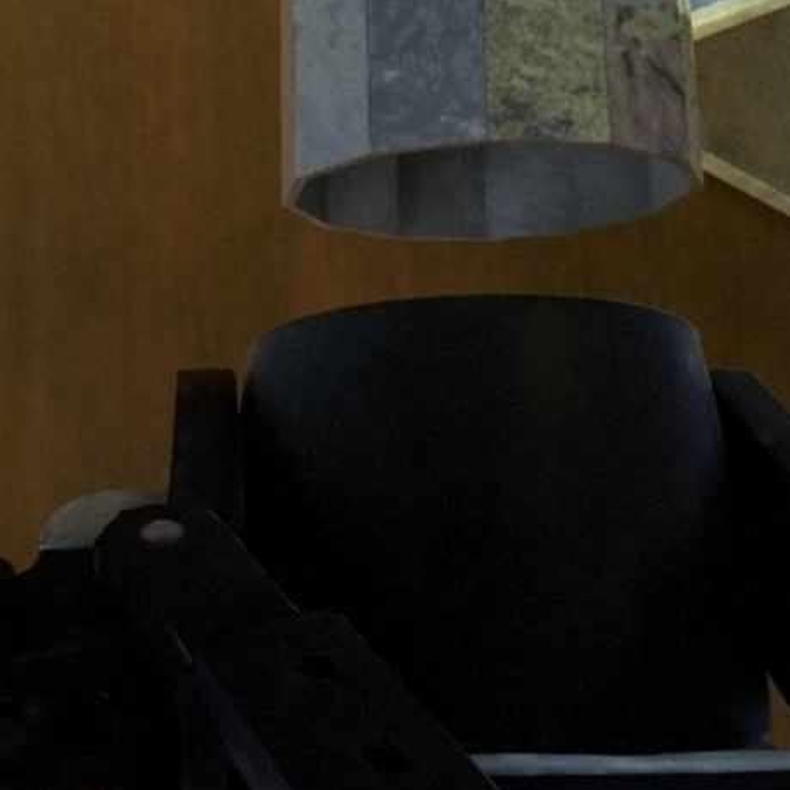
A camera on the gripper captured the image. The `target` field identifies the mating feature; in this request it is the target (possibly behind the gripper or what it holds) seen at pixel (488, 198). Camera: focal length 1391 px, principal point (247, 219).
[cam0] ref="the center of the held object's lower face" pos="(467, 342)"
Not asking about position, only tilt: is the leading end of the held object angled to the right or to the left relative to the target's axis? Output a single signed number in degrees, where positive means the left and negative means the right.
1
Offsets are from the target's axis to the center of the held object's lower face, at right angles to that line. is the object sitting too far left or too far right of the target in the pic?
too far left
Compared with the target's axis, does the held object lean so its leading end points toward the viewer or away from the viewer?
away
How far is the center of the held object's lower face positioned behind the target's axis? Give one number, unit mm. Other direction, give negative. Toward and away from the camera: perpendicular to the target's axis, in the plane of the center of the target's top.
-3.8
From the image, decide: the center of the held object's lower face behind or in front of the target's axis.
in front
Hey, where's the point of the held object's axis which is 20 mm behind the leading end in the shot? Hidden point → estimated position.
(477, 517)
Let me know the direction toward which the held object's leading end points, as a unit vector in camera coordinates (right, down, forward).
[-0.01, -0.96, 0.28]
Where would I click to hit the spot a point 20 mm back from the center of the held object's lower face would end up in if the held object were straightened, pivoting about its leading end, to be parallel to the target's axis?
(475, 518)
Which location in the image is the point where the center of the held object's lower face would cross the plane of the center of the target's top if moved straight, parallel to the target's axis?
(461, 192)
